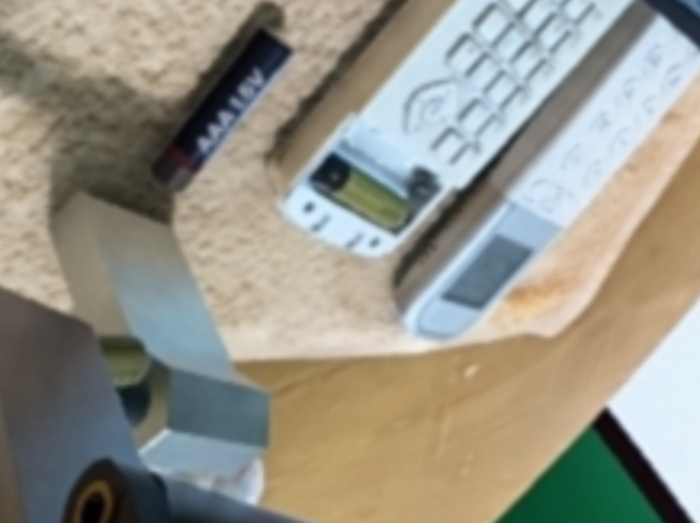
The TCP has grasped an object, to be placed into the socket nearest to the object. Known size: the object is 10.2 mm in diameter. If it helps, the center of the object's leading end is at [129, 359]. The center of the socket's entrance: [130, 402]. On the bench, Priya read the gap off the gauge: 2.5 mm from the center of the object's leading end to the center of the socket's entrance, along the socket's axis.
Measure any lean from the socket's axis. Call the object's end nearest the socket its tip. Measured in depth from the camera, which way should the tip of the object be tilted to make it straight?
Toward the camera

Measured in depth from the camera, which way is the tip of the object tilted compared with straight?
Away from the camera

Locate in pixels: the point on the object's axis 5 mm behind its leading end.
[114, 360]

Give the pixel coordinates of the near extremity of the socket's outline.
[149, 407]

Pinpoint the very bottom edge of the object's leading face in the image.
[126, 384]

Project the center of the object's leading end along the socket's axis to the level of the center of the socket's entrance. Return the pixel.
[138, 361]

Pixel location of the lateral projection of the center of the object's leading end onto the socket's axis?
[121, 400]
